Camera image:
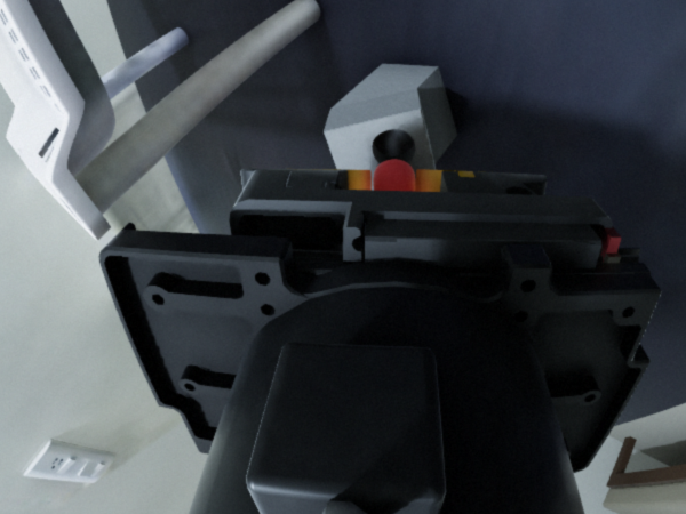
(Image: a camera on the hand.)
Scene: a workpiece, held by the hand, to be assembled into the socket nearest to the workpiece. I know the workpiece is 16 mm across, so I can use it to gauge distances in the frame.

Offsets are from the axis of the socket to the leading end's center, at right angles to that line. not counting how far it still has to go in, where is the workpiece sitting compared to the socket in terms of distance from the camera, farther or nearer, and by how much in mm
farther, 6 mm
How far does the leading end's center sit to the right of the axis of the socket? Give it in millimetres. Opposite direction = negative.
0
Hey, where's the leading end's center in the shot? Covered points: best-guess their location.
[394, 176]
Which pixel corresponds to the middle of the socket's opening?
[393, 149]
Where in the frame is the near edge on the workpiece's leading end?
[394, 158]
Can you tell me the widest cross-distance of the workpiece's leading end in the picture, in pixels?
42 px
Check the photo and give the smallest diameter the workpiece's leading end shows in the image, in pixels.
35 px
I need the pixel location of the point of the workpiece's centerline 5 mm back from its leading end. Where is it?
[394, 183]
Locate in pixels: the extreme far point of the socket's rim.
[394, 168]
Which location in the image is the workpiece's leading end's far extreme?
[394, 194]
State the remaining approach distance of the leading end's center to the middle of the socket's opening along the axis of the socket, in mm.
11 mm
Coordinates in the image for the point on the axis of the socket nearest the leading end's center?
[394, 162]
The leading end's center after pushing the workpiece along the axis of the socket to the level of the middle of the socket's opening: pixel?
[394, 162]
